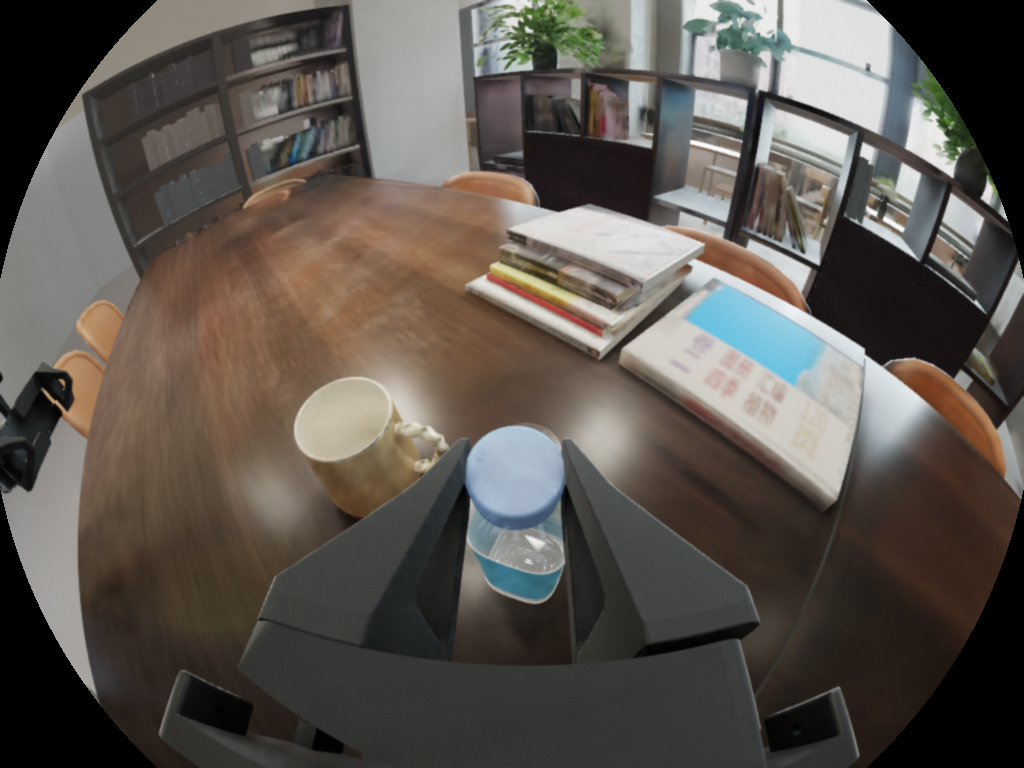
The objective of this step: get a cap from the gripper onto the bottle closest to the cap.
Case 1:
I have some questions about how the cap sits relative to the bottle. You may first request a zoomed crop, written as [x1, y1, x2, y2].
[330, 360, 610, 640]
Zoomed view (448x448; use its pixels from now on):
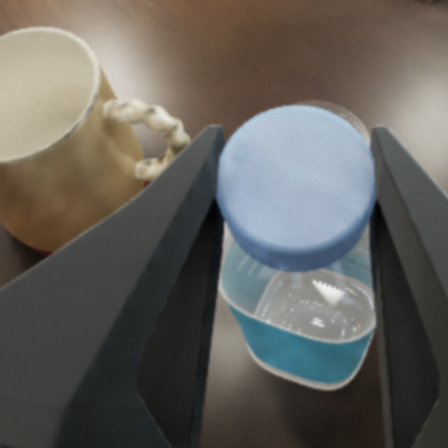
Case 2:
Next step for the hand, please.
Swing the cap's upper end 11° away from the viewer, pivoting on its leading end. Move the cap 4 mm to the right and 17 mm away from the viewer. Then guide it straight on.
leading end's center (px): [297, 201]
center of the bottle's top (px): [313, 144]
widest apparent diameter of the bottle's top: 116 px
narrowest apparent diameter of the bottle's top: 94 px
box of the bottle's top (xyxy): [255, 100, 371, 194]
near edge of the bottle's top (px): [315, 195]
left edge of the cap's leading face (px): [223, 201]
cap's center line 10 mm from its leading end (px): [296, 185]
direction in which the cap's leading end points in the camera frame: [0.02, 0.56, 0.83]
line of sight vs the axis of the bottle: 34°
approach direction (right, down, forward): [0.03, 0.71, 0.71]
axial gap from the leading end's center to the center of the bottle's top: 4 mm
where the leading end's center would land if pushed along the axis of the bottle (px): [297, 211]
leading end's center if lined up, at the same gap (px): [313, 133]
